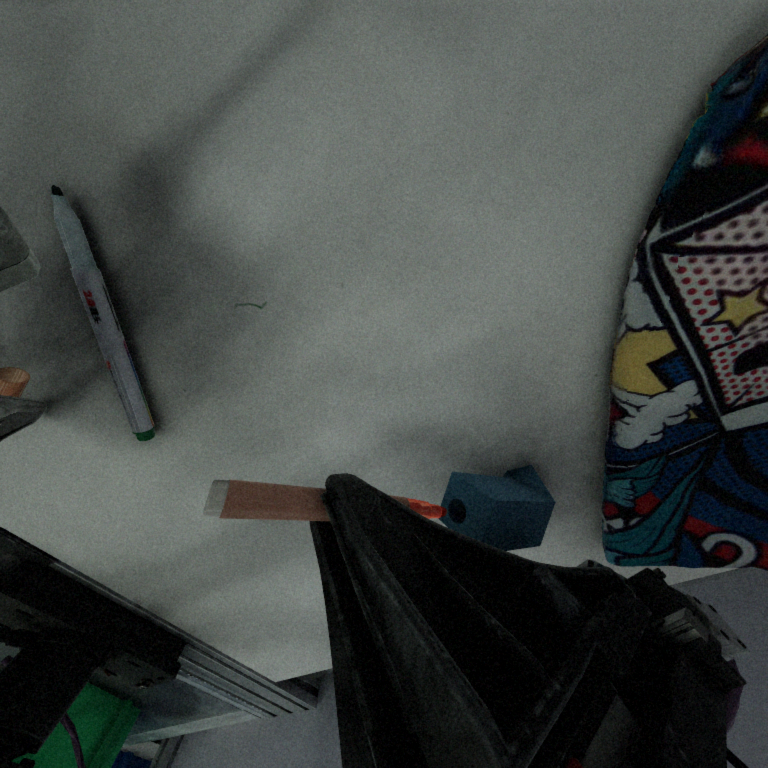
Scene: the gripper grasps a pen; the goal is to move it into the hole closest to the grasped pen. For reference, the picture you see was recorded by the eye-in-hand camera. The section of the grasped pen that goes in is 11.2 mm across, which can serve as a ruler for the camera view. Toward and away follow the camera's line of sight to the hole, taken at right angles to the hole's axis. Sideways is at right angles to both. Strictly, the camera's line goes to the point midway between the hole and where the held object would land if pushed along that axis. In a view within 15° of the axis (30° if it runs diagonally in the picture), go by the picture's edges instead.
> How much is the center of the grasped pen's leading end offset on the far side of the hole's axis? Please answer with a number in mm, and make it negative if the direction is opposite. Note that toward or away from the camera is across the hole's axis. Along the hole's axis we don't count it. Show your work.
Leading end at (446, 511), hole at (456, 511)
Gap along the axis ≈ 7.9 mm
Pushed straight in, it lands at (457, 511)
Its miss has a component of 0.1 px to the near side
Scale that way ≈ 1.51 px/mm
Offset = 0.1 / 1.51 = 0.1 mm
Final answer: -0.1
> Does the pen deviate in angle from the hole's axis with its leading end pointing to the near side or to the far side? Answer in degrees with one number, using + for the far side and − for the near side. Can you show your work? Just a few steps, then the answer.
If it were straight, the pen would be seen about 42° from end-on
It's seen about 46° from end-on
Its tail end leans 46 - 42 = 4° to the far side, so its leading end points to the near side
Final answer: -4
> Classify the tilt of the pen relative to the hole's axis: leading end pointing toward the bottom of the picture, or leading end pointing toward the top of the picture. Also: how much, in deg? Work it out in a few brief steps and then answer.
Leading end at (446, 511)
50 mm back along its center line: (358, 506)
If it were straight, that would be at (361, 512)
The difference has a component of 6.4 px toward the top of the picture
At about 2.68 px/mm, that's 6.4 / 2.68 = 2.4 mm
Its tail end leans asin(2.4 / 50) = 3° that way, so its leading end points toward the bottom of the picture
Final answer: Down, 3 deg
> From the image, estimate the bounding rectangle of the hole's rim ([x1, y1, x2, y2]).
[448, 498, 466, 523]
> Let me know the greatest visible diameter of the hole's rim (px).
25 px
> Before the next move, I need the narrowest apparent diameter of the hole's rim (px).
18 px
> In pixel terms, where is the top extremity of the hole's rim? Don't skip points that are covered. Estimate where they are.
(455, 498)
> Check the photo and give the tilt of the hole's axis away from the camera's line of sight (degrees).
40 deg
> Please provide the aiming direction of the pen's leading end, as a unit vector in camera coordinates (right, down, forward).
[0.85, 0.26, 0.46]
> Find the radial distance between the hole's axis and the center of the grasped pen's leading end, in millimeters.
0.3 mm
